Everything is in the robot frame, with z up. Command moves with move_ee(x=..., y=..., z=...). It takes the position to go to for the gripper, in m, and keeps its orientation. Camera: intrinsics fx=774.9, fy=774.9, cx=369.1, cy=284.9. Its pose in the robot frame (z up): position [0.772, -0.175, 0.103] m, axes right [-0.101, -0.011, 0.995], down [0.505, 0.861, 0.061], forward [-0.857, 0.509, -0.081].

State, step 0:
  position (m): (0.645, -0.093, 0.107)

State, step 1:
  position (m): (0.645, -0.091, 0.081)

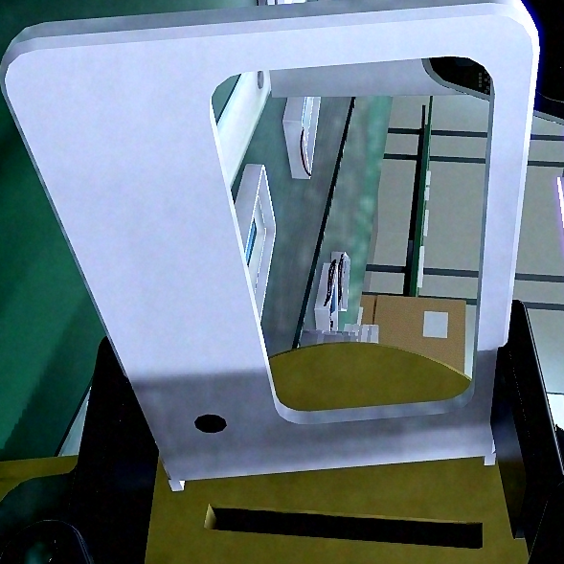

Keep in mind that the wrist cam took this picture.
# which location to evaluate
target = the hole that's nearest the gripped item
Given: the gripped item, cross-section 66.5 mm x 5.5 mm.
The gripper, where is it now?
(0.645, -0.091, 0.081)
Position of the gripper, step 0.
(0.645, -0.093, 0.107)
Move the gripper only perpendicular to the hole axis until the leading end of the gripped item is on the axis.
move_ee(x=0.645, y=-0.091, z=0.081)
